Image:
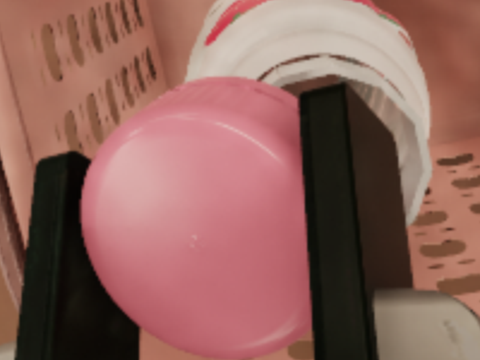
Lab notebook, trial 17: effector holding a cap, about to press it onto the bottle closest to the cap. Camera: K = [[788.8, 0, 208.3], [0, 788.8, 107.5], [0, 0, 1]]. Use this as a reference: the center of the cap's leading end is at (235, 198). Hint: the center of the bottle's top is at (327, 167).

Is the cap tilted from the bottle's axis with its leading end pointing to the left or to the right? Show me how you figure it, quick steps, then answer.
Leading end at (235, 198)
10 mm back along its center line: (213, 225)
If it were straight, that would be at (234, 218)
The difference has a component of 22.2 px to the left
At about 6.8 px/mm, that's 22.2 / 6.8 = 3.3 mm
Its tail end leans asin(3.3 / 10) = 19° that way, so its leading end points to the right
Answer: right
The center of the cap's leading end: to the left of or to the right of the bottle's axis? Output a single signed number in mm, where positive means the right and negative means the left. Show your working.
Leading end at (235, 198), bottle at (327, 167)
Gap along the axis ≈ 8.6 mm
Pushed straight on, it lands at (237, 183)
Its miss has a component of 92.2 px to the left
Scale that way ≈ 5.96 px/mm
Offset = 92.2 / 5.96 = 15.5 mm
Answer: -15.5
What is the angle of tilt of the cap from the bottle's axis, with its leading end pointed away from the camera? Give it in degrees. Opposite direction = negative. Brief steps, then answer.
Leading end at (235, 198)
10 mm back along its center line: (213, 225)
If it were straight, that would be at (234, 218)
The difference has a component of 5.5 px further from the camera
At about 6.56 px/mm, that's 5.5 / 6.56 = 0.8 mm
Its tail end leans asin(0.8 / 10) = 5° that way, so its leading end points nearer to the camera
Answer: -5
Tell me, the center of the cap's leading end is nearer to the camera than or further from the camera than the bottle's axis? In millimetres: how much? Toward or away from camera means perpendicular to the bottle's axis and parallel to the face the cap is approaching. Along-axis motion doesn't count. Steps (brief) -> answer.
Leading end at (235, 198), bottle at (327, 167)
Gap along the axis ≈ 8.6 mm
Pushed straight on, it lands at (237, 183)
Its miss has a component of 4.0 px further from the camera
Scale that way ≈ 5.76 px/mm
Offset = 4.0 / 5.76 = 0.7 mm
Answer: 0.7 mm further
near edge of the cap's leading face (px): (213, 76)
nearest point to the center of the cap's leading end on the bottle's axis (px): (332, 181)
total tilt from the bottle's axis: 20°
